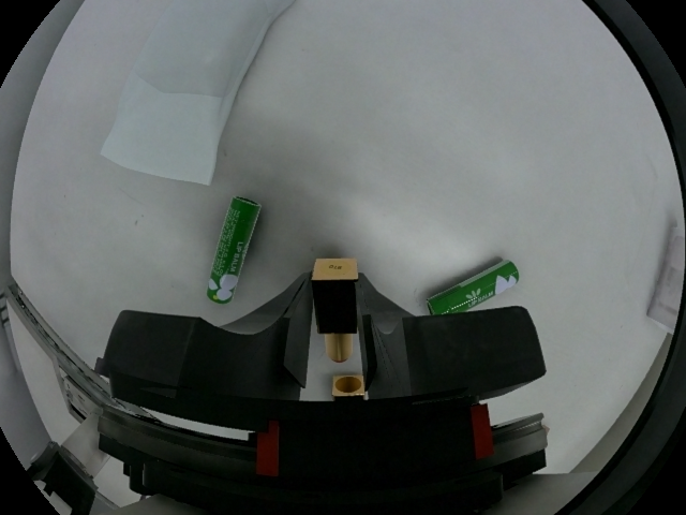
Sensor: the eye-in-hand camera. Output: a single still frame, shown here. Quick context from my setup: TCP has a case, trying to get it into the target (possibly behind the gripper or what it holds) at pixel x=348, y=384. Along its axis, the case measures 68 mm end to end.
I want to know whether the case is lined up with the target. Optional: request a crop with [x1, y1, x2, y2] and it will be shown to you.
[270, 280, 440, 450]
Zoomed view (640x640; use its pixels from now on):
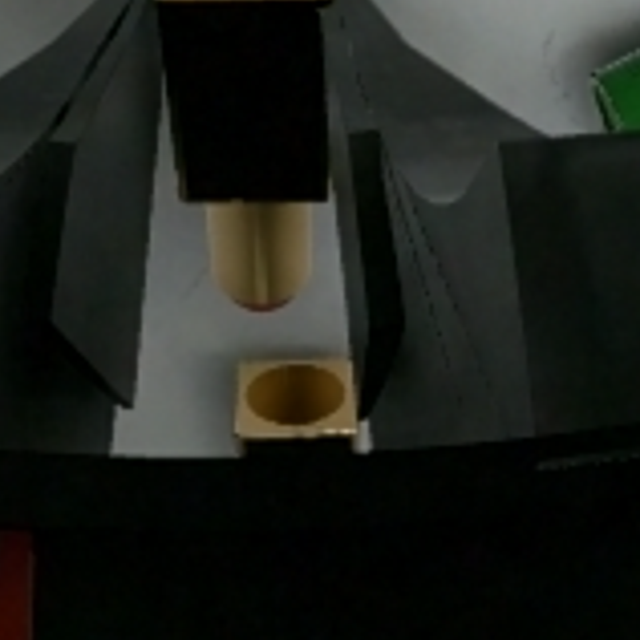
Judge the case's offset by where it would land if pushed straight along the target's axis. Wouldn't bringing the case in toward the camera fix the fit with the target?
No
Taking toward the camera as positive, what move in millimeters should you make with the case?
-2.7 mm
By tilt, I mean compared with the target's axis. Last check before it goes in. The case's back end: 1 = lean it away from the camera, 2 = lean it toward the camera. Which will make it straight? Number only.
1
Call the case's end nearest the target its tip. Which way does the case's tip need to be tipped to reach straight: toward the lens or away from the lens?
Toward the lens, by 15°.
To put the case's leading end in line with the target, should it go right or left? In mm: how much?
Right, 4.9 mm
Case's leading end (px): [262, 288]
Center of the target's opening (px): [295, 393]
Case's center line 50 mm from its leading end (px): [251, 60]
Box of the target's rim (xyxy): [245, 364, 345, 425]
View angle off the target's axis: 50°
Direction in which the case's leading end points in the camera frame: [0.03, 0.89, 0.45]
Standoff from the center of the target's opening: 27.3 mm
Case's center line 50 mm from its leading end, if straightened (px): [246, 23]
